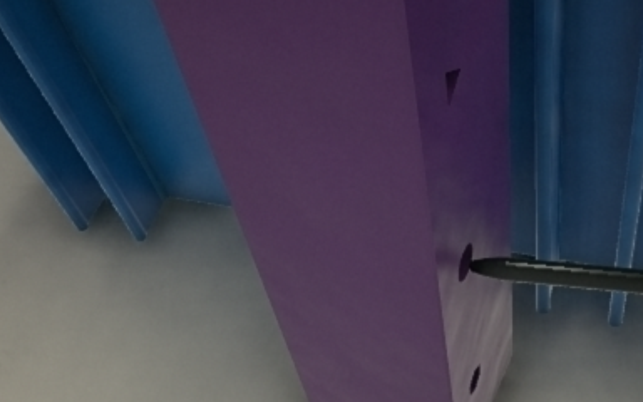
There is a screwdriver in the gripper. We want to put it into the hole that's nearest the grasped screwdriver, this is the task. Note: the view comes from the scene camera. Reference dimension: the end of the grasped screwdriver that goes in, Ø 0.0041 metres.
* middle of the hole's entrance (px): (465, 262)
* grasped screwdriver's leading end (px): (469, 265)
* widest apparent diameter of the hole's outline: 40 px
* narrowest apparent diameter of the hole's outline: 11 px
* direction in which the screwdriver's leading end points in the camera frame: [-0.98, -0.10, 0.18]
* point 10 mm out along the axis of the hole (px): (520, 276)
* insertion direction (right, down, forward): [-0.91, -0.26, 0.31]

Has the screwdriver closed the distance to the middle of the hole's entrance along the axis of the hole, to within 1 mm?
yes
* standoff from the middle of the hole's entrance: 1 mm
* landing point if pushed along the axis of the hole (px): (465, 264)

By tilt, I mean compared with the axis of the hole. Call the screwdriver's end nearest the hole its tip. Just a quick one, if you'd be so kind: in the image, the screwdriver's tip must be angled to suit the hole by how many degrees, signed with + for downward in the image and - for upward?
-8.9°

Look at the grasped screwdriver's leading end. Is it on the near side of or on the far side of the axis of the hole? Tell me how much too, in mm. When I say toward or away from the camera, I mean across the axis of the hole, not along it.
0 mm
